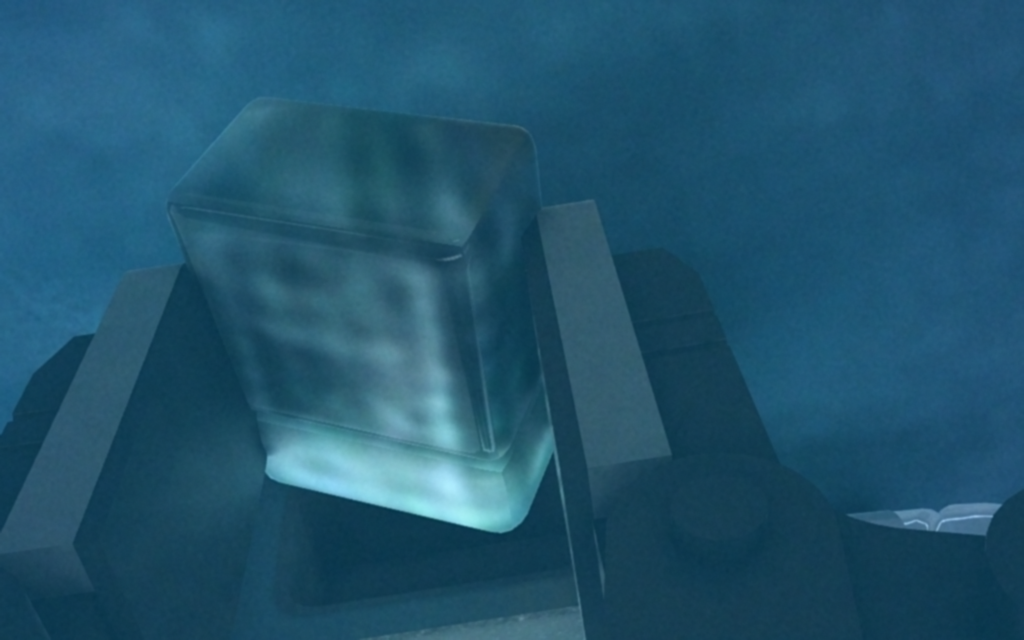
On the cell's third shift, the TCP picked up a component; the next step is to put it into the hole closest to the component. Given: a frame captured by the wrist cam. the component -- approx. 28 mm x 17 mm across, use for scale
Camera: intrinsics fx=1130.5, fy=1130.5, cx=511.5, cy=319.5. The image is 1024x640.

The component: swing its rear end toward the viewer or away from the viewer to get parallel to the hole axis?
away

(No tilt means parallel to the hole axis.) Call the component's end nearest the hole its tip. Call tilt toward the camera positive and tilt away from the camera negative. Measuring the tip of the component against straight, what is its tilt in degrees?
-12°

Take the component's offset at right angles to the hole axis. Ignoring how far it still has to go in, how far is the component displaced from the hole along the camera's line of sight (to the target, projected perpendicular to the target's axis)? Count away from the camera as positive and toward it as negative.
-7.8 mm

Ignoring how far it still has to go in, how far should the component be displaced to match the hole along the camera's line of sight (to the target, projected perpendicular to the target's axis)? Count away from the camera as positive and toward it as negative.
+7.8 mm

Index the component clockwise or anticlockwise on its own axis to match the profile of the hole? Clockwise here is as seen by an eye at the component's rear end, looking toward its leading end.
anticlockwise

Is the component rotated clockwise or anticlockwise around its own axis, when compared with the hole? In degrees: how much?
26° clockwise

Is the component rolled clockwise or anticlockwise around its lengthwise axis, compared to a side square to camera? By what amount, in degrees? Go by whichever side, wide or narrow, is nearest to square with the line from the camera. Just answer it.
33° clockwise

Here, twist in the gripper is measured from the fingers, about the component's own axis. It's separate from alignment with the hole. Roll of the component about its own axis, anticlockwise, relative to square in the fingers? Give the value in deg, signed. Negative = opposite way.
-24

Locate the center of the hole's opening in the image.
(433, 520)

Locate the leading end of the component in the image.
(417, 452)

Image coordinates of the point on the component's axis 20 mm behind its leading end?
(382, 307)

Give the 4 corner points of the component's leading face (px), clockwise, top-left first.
(333, 373), (569, 419), (517, 547), (262, 486)

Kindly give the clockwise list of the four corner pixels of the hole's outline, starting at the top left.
(300, 482), (563, 441), (587, 564), (283, 611)

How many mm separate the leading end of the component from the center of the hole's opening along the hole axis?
15.8 mm

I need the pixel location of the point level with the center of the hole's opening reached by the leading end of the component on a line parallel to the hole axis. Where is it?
(442, 567)
